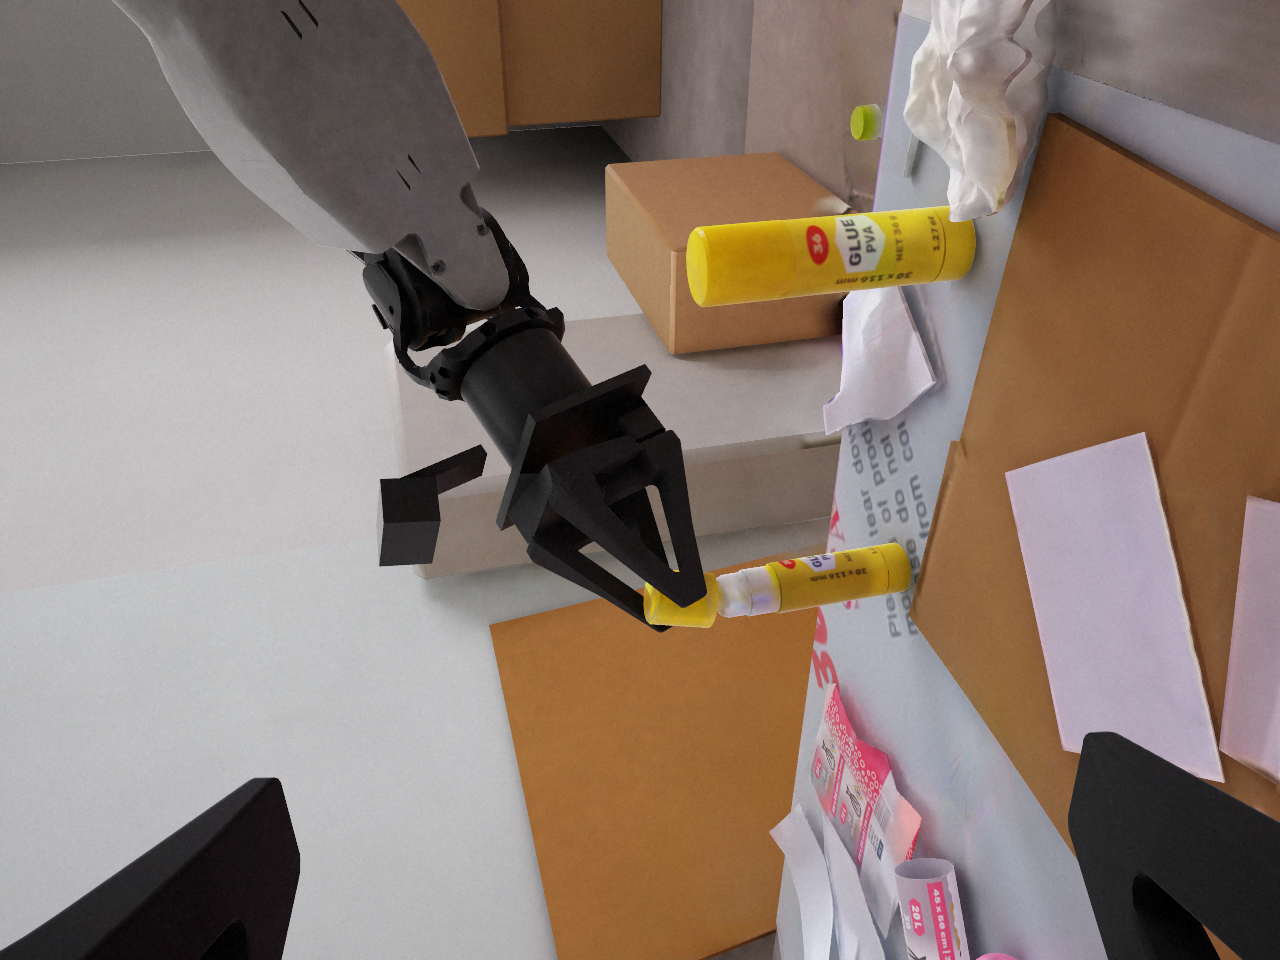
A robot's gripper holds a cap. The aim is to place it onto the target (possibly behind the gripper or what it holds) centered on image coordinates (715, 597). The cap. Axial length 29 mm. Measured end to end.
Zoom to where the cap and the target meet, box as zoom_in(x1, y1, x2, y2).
zoom_in(640, 540, 760, 660)
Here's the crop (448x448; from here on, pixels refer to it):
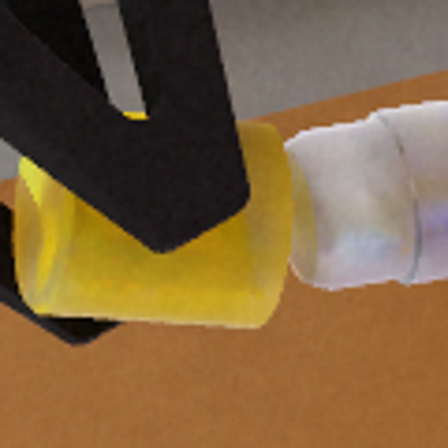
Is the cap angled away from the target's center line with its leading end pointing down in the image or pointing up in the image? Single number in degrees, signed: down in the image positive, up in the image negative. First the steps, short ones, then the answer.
Leading end at (259, 225)
20 mm back along its center line: (107, 214)
If it were straight, that would be at (107, 251)
The difference has a component of 36.9 px up in the image
At about 8.06 px/mm, that's 36.9 / 8.06 = 4.6 mm
Its back end leans asin(4.6 / 20) = 13° that way, so its leading end points down in the image
Answer: 13
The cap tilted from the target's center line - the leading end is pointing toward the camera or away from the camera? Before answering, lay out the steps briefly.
If it were straight, the cap would be seen about 75° from end-on
It's seen about 72° from end-on
Its back end leans 75 - 72 = 3° toward the camera, so its leading end points away from the camera
Answer: away
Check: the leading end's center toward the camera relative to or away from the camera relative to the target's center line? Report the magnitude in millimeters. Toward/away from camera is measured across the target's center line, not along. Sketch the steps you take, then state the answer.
Leading end at (259, 225), target at (283, 216)
Gap along the axis ≈ 5.3 mm
Pushed straight on, it lands at (299, 218)
Its miss has a component of 15.5 px toward the camera
Scale that way ≈ 2.13 px/mm
Offset = 15.5 / 2.13 = 7.3 mm
Answer: toward, 7.3 mm
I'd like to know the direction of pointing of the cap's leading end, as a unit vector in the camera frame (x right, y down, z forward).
[0.97, 0.10, 0.24]
